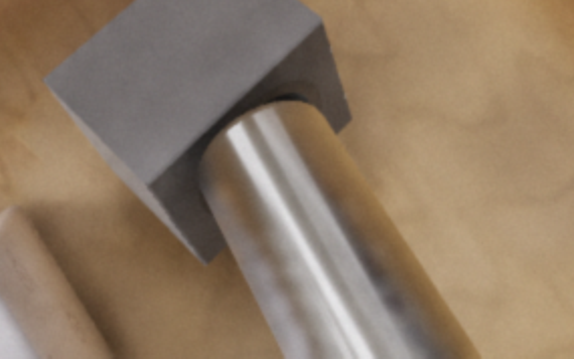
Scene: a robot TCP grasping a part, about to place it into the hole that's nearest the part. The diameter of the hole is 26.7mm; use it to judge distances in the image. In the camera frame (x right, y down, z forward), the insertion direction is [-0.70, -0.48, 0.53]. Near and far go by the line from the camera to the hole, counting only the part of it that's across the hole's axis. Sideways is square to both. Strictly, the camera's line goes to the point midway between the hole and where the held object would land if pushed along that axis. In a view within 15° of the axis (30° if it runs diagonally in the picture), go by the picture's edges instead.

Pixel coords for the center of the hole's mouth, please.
(263, 149)
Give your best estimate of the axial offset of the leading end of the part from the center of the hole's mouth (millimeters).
6.1 mm
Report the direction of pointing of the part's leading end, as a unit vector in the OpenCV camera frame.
[-0.46, -0.60, 0.65]
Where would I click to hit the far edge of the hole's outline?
(285, 168)
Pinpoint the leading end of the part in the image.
(259, 147)
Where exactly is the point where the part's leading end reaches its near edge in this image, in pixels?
(229, 117)
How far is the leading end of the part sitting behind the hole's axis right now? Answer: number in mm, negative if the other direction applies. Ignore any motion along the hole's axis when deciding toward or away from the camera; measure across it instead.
-13.2
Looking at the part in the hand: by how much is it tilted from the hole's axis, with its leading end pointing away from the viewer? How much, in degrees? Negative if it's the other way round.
7
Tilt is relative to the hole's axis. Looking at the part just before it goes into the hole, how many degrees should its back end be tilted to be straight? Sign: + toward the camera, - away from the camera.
-7°
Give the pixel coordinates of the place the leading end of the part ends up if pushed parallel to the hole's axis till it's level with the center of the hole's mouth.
(237, 128)
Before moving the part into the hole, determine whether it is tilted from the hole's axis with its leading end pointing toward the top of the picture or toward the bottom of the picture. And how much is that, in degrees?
Up, 15°
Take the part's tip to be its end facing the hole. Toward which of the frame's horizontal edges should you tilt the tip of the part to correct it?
Toward the bottom edge
